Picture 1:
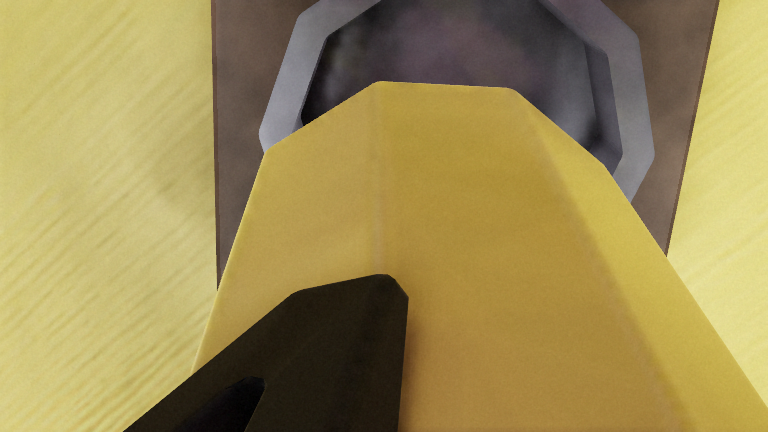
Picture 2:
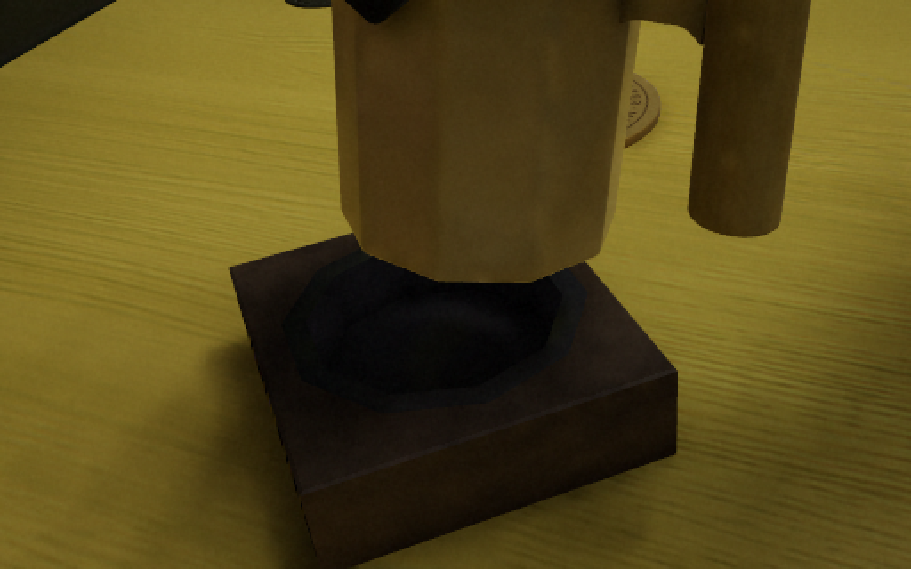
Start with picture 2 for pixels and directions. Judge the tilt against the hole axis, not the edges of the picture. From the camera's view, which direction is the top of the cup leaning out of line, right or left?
Right
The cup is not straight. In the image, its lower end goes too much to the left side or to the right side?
left
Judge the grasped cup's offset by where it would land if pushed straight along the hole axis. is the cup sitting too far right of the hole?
yes
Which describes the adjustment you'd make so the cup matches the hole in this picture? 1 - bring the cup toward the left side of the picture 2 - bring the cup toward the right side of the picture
1
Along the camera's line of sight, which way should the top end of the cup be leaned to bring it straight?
Toward the camera
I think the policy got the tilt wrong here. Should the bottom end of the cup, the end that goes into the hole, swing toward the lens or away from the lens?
away
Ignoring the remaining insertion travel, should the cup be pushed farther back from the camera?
Yes.
